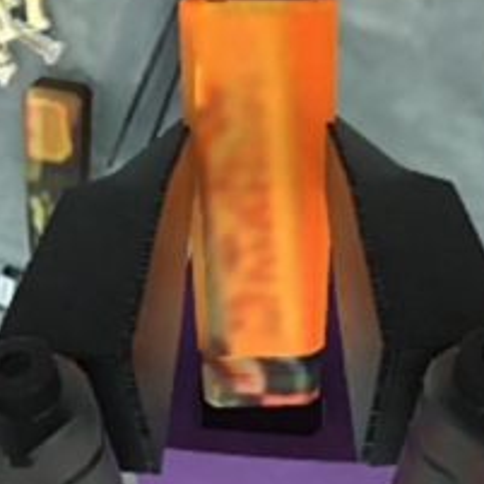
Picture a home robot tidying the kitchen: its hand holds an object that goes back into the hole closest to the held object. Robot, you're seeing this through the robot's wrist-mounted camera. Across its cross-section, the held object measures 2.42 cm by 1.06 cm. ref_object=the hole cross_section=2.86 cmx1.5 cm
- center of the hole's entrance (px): [257, 405]
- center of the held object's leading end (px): [261, 394]
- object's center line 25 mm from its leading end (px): [260, 298]
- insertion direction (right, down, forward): [0.01, 0.90, 0.44]
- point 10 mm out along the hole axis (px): [257, 374]
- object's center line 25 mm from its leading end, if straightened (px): [261, 306]
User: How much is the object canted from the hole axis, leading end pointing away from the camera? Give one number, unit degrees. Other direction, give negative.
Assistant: -6
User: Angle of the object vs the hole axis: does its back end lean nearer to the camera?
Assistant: no
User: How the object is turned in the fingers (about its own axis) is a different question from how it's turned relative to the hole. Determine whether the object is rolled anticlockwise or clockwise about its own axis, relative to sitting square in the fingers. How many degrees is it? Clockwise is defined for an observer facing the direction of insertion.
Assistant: 2° anticlockwise
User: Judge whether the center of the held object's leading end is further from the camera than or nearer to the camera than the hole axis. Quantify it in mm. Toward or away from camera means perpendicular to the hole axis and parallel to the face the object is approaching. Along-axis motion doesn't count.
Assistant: 0 mm
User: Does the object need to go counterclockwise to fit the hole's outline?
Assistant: No
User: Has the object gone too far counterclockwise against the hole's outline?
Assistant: Yes
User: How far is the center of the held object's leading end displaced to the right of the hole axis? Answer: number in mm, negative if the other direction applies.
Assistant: 1
